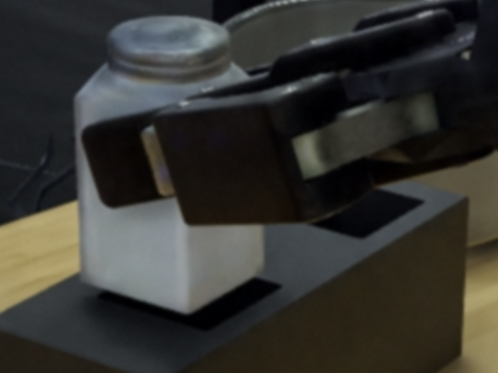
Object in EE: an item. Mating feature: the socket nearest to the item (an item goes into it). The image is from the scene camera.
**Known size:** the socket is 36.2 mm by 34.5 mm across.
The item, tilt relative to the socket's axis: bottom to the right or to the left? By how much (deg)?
0 degrees
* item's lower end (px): [172, 277]
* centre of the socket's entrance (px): [190, 291]
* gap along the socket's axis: 4.6 mm
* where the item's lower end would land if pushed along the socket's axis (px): [173, 293]
